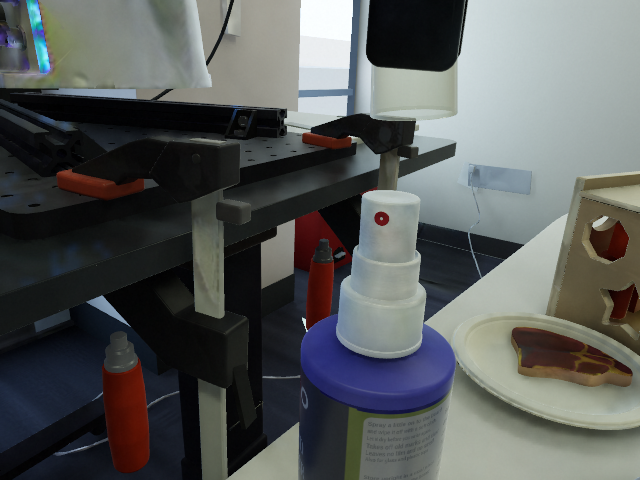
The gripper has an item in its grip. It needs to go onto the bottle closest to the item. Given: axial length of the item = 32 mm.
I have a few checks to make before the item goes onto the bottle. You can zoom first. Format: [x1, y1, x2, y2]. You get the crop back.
[300, 30, 540, 270]
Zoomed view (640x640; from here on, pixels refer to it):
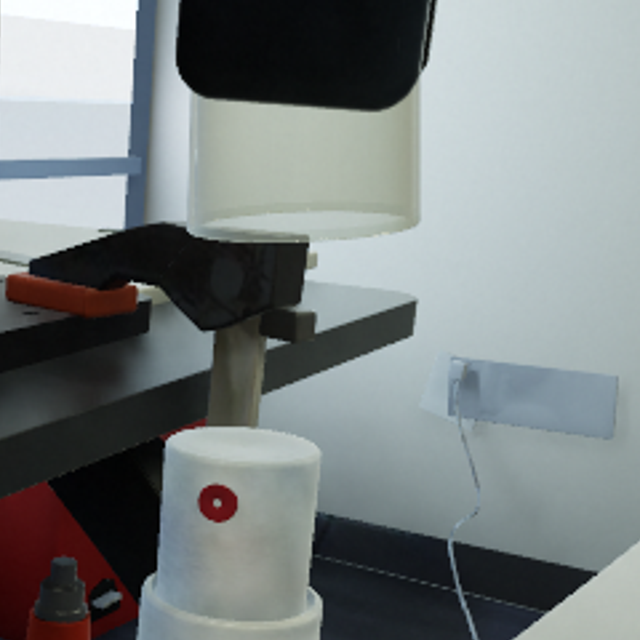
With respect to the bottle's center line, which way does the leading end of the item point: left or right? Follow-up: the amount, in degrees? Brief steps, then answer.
Leading end at [301, 225]
10 mm back along its center line: [302, 127]
If it were straight, that would be at [311, 127]
The difference has a component of 8.8 px left
At about 9.74 px/mm, that's 8.8 / 9.74 = 0.9 mm
Its tail end leans asin(0.9 / 10) = 5° that way, so its leading end points right
Answer: 5° right
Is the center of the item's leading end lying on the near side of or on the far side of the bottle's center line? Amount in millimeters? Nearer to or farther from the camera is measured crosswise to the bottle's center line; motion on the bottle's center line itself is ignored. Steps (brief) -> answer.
Leading end at [301, 225], bottle at [243, 442]
Gap along the axis ≈ 23.4 mm
Pushed straight on, it lands at [279, 438]
Its miss has a component of 7.0 px to the far side
Scale that way ≈ 2.17 px/mm
Offset = 7.0 / 2.17 = 3.2 mm
Answer: 3.2 mm to the far side
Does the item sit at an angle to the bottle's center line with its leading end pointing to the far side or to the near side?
Far side
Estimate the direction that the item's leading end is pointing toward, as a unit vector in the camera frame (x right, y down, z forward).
[0.06, 0.93, 0.37]
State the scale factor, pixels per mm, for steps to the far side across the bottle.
2.2
